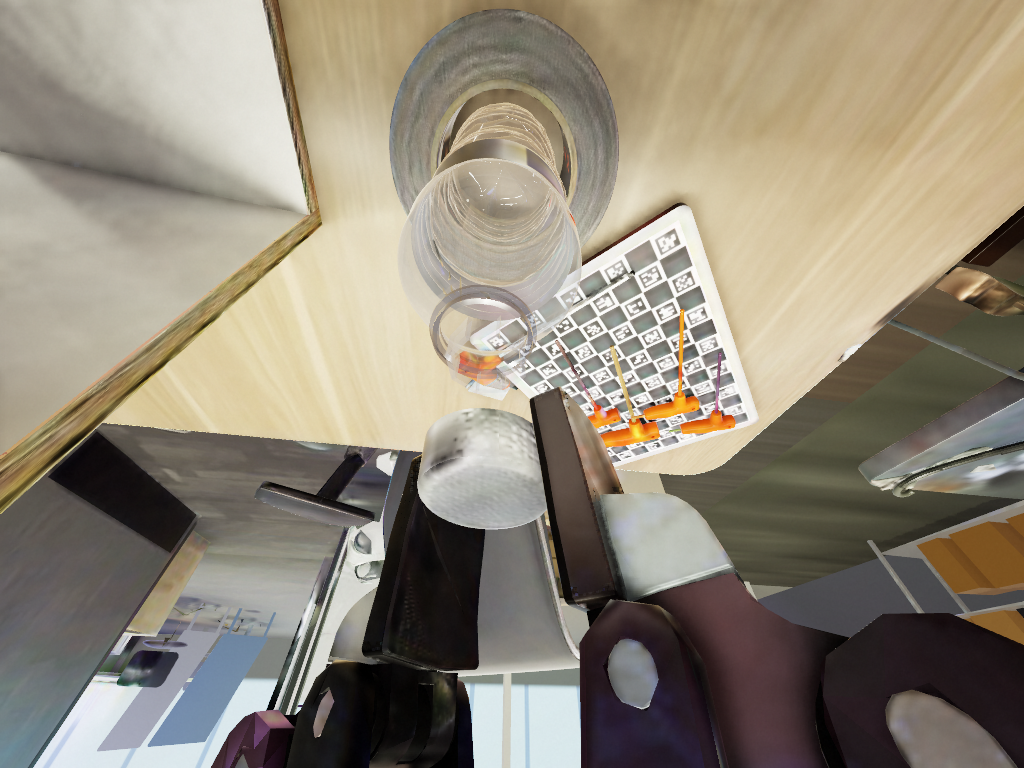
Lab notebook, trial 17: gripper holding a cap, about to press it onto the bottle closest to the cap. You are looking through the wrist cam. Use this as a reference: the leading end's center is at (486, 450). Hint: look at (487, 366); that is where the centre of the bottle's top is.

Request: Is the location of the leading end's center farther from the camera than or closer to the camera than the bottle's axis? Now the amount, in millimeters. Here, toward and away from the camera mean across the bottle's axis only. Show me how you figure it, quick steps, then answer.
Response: Leading end at (486, 450), bottle at (487, 366)
Gap along the axis ≈ 23.4 mm
Pushed straight on, it lands at (492, 374)
Its miss has a component of 8.0 px farther from the camera
Scale that way ≈ 2.8 px/mm
Offset = 8.0 / 2.8 = 2.9 mm
=> 2.9 mm farther
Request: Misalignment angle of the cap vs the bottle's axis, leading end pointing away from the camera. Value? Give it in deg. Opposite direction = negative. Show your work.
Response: If it were straight, the cap would be seen about 57° from end-on
It's seen about 53° from end-on
Its tail end leans 57 - 53 = 4° closer to the camera, so its leading end points farther from the camera
=> 4
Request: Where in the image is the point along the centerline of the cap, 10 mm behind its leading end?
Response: (483, 493)
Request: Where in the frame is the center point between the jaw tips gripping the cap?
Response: (504, 444)
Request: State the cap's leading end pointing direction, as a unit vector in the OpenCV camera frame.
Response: [0.01, -0.66, 0.75]
